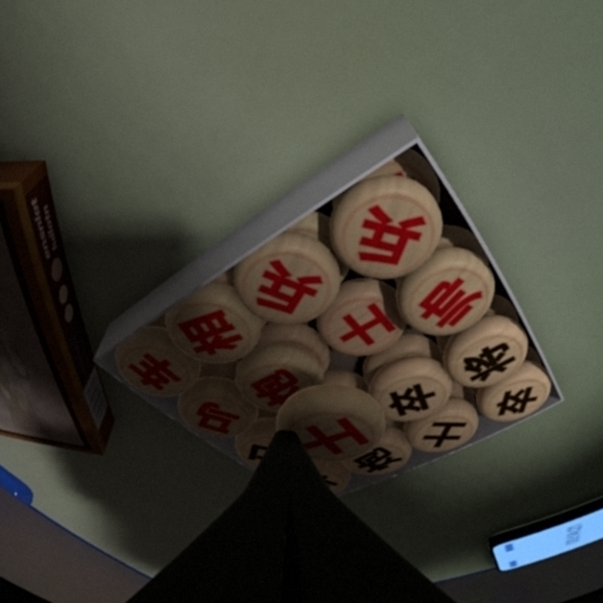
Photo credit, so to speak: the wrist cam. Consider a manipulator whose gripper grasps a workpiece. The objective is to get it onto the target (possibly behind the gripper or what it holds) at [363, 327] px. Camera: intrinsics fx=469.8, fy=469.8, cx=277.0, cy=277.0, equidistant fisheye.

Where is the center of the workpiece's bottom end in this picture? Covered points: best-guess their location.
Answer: (330, 412)

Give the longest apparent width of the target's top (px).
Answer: 87

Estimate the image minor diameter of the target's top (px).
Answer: 63

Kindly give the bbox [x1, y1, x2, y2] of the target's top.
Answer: [319, 293, 406, 357]

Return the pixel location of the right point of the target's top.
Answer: (406, 323)

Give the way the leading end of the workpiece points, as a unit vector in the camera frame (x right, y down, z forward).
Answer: [0.09, -0.61, 0.79]

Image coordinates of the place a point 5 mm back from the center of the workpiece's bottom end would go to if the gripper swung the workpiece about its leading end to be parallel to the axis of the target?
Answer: (331, 428)

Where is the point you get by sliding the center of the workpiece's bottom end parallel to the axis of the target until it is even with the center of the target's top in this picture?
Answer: (328, 340)

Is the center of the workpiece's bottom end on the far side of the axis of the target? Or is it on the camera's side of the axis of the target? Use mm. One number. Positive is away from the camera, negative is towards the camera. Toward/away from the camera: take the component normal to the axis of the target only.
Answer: +3.5

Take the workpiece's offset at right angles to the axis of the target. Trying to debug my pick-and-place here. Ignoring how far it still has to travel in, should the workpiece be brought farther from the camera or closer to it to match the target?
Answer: Closer

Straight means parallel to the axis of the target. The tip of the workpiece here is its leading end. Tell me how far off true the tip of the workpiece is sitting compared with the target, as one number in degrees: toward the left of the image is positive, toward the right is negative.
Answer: -2°

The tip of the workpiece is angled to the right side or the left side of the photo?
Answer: It is angled to the right side.
